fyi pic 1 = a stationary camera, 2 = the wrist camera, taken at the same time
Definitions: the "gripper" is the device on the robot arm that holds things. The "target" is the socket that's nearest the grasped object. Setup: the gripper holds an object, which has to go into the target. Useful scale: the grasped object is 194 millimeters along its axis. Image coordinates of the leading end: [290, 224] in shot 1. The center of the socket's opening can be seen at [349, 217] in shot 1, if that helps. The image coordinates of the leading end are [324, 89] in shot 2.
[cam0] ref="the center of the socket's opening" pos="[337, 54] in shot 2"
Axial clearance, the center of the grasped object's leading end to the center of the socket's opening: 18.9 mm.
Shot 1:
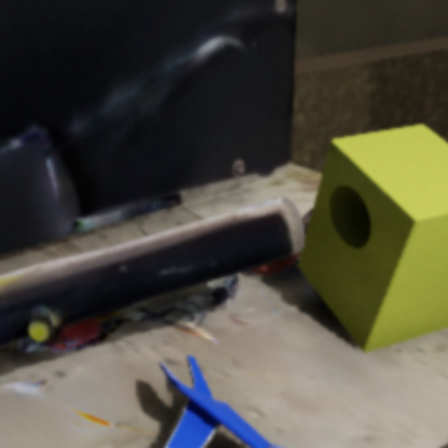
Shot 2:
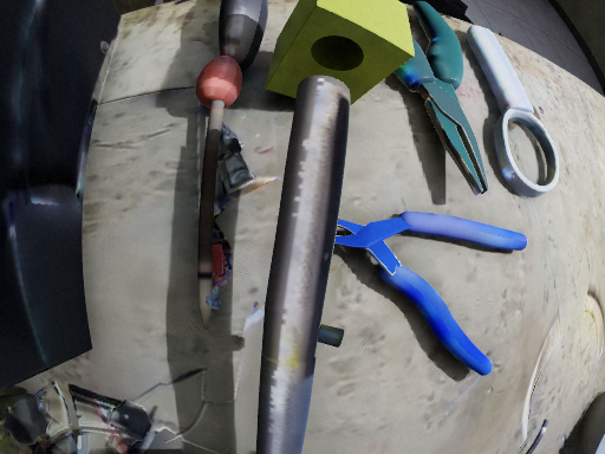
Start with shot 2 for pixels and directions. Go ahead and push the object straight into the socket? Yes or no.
No. Swing the object's tail end 5 degrees to the near side, pivoting on its leading end. Move the object 3.6 mm right. Then slide it straight in.
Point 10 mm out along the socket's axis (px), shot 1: [322, 222]
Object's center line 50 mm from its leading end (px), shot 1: [138, 270]
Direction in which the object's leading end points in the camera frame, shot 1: [0.93, -0.23, 0.30]
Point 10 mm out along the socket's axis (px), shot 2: [335, 72]
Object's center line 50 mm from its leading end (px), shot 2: [306, 234]
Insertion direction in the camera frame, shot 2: [0.11, -0.98, 0.15]
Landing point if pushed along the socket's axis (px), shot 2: [327, 53]
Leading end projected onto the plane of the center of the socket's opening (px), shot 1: [342, 213]
